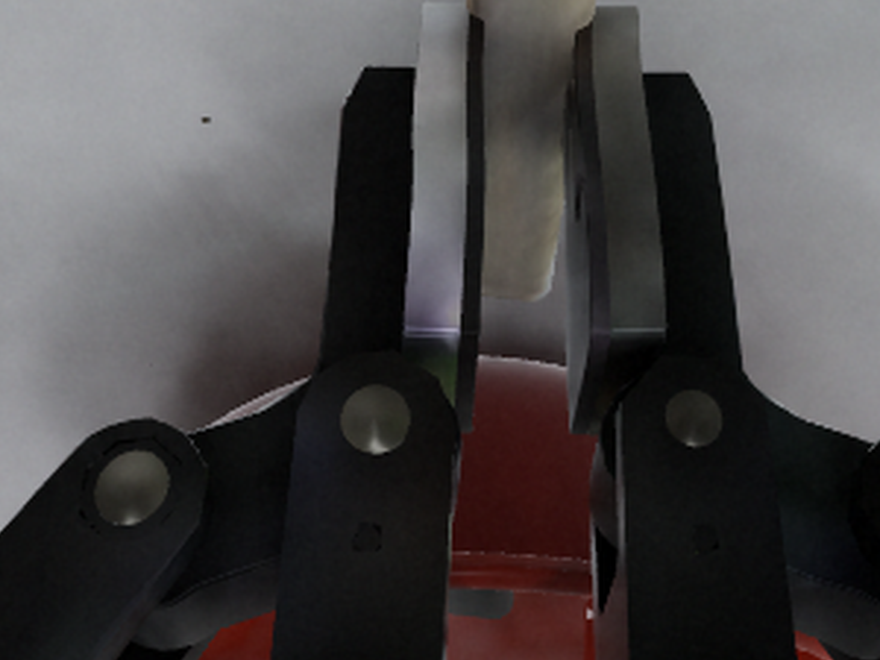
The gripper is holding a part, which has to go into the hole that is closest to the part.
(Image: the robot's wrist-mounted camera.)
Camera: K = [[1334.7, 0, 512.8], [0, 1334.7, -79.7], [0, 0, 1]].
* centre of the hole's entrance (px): (468, 594)
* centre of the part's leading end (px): (500, 282)
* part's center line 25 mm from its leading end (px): (509, 193)
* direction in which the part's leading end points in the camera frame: [-0.05, 0.64, 0.77]
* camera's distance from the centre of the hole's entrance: 24.2 cm
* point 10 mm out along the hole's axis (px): (471, 564)
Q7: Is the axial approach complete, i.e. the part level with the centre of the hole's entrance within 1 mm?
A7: no
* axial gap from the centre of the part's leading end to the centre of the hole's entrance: 69 mm
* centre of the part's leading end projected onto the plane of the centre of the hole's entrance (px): (475, 539)
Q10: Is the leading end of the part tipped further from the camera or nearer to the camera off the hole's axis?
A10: further
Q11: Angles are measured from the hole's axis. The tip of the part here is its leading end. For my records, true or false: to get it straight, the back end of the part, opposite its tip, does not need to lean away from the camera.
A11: False
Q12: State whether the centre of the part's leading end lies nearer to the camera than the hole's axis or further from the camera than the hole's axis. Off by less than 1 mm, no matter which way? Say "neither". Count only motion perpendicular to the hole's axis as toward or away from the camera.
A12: further
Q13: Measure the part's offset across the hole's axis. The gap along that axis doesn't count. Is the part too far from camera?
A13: Yes
